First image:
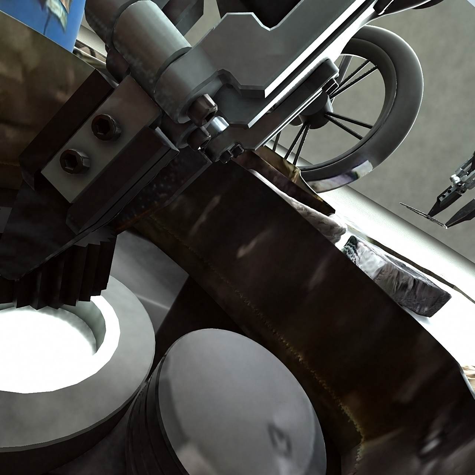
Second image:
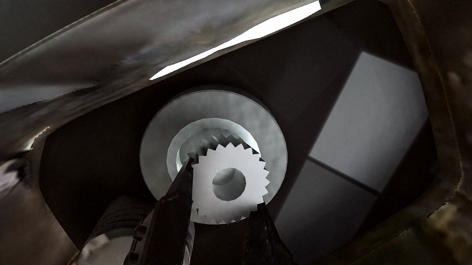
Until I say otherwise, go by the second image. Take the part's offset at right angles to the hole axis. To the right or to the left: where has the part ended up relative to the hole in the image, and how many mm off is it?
To the right, 3.7 mm

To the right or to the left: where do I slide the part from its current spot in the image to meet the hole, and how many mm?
To the left, 3.7 mm

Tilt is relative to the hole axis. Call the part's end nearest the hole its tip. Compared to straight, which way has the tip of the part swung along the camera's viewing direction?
Away from the camera

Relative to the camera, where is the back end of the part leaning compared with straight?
Toward the camera

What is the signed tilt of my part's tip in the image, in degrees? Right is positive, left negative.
-11.5°

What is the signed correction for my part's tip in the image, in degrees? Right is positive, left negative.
11.5°

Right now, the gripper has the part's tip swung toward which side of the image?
Left

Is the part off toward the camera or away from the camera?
toward the camera

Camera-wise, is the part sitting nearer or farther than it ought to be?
nearer
